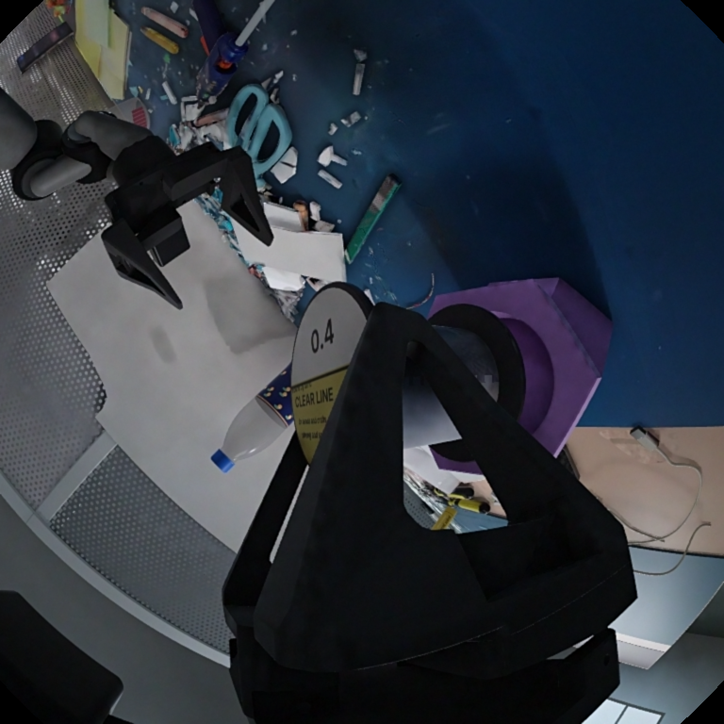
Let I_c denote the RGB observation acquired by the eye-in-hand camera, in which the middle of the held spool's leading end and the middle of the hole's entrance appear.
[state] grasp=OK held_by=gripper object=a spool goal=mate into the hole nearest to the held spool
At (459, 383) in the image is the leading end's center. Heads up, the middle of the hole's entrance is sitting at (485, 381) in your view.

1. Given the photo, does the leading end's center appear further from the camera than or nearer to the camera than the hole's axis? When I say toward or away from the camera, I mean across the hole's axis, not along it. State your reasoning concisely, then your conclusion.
Leading end at (459, 383), hole at (485, 381)
Gap along the axis ≈ 32.3 mm
Pushed straight in, it lands at (487, 382)
Its miss has a component of 1.6 px nearer to the camera
Scale that way ≈ 1.75 px/mm
Offset = 1.6 / 1.75 = 0.9 mm
So: nearer
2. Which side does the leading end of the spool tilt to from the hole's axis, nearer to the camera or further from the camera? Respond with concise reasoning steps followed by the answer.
Leading end at (459, 383)
50 mm back along its center line: (359, 386)
If it were straight, that would be at (385, 386)
The difference has a component of 29.0 px further from the camera
At about 2.26 px/mm, that's 29.0 / 2.26 = 12.8 mm
Its tail end leans asin(12.8 / 50) = 15° that way, so its leading end points nearer to the camera
So: nearer
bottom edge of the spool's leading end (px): (460, 461)
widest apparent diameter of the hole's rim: 140 px
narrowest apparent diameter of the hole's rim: 126 px
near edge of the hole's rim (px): (554, 378)
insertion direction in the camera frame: [0.70, 0.03, 0.72]
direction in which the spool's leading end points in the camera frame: [0.86, 0.02, 0.52]
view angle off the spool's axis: 42°
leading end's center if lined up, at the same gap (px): (457, 382)
